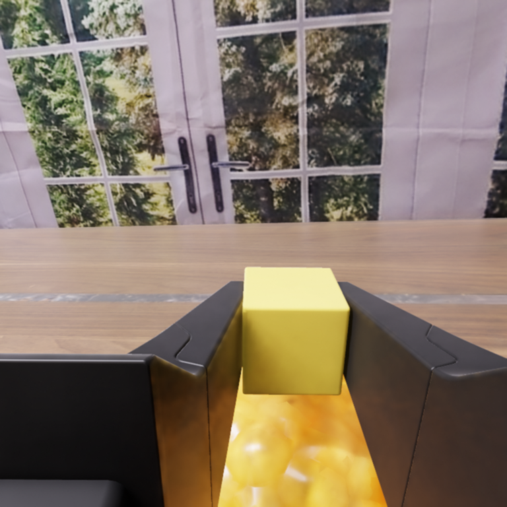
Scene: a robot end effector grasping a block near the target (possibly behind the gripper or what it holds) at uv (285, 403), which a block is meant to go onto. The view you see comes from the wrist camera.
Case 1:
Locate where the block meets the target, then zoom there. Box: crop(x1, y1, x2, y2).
crop(150, 230, 410, 490)
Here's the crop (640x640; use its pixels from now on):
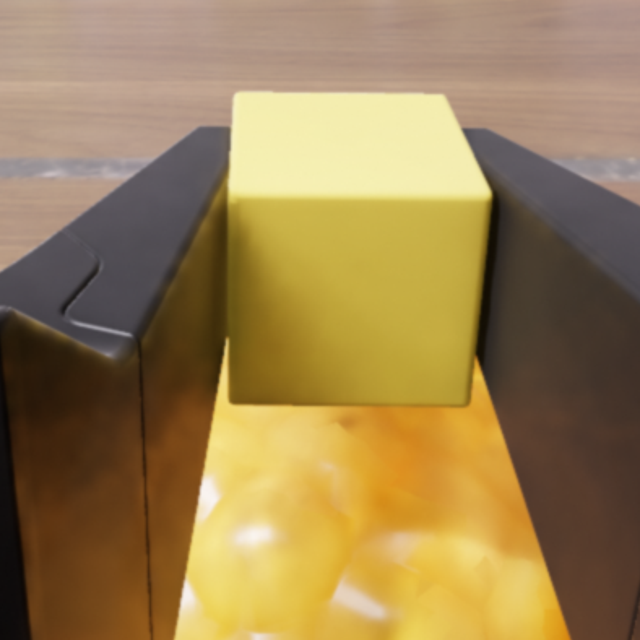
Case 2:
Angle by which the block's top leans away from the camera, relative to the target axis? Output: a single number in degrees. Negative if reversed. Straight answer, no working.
+1
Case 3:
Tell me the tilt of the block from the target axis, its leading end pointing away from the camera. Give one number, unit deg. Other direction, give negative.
-1
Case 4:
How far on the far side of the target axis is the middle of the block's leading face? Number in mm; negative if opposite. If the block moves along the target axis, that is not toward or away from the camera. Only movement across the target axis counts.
-3.6
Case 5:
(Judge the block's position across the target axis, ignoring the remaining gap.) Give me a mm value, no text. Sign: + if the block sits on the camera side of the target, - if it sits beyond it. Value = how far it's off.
3.6
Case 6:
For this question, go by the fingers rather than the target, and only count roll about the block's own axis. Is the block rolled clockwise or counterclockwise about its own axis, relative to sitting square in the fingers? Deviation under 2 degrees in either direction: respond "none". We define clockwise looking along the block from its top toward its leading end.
none
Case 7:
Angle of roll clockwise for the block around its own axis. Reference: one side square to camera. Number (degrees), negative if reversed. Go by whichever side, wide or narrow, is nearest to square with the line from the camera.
-6
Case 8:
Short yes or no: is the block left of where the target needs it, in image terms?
No
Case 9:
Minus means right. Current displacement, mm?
-1.3 mm
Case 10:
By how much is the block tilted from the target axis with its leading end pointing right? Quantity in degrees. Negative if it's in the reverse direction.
-5
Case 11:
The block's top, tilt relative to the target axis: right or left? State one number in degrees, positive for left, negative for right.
-5
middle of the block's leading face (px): (339, 334)
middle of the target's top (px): (333, 426)
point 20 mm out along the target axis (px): (326, 289)
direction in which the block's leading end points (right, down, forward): [-0.01, 0.94, 0.35]
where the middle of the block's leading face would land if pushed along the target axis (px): (345, 448)
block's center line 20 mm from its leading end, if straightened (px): (332, 177)
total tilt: 5 degrees
